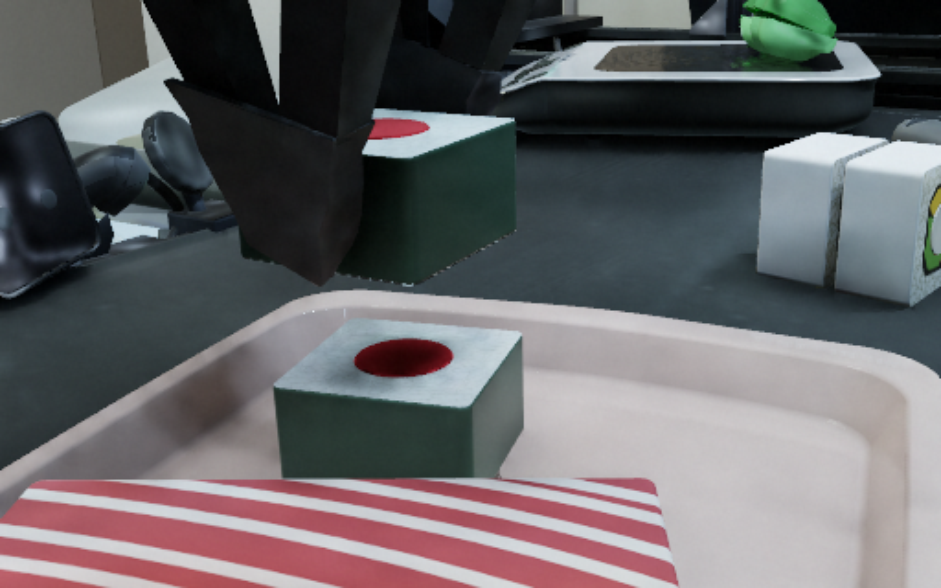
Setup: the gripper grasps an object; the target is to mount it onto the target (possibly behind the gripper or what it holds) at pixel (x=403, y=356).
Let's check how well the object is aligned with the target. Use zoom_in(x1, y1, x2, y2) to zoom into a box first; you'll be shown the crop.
zoom_in(110, 0, 630, 520)
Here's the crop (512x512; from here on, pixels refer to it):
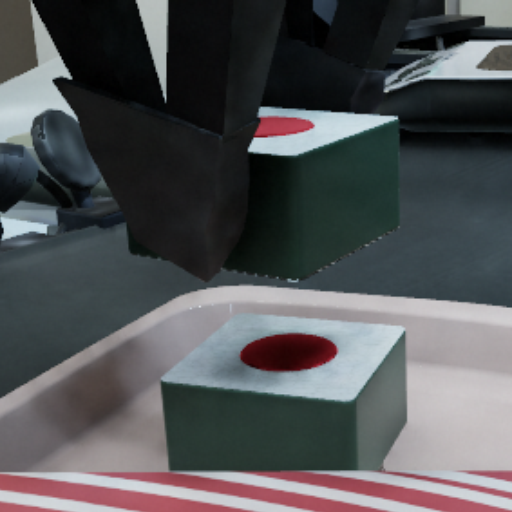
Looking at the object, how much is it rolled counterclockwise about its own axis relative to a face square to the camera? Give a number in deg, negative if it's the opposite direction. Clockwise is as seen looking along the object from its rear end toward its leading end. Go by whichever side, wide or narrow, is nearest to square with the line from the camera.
-35
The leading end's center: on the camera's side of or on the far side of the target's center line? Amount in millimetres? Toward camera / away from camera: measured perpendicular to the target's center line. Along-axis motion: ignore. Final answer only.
Far side, 1.3 mm
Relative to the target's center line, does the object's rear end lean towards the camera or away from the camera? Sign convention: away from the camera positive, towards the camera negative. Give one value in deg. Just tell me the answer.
0
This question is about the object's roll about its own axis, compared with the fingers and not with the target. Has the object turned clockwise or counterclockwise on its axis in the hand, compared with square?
Clockwise
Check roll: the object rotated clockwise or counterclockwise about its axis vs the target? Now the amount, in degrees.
Clockwise, 12°
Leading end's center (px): (268, 241)
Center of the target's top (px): (288, 350)
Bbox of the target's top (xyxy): [154, 310, 409, 400]
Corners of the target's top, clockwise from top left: (154, 379), (237, 310), (409, 324), (353, 400)
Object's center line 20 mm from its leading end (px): (262, 133)
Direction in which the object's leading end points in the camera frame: [0.03, 0.94, 0.33]
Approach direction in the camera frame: [0.03, 0.95, 0.32]
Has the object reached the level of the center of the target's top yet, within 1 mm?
No
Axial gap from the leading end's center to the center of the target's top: 21.3 mm
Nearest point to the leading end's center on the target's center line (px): (282, 242)
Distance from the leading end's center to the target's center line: 2.9 mm
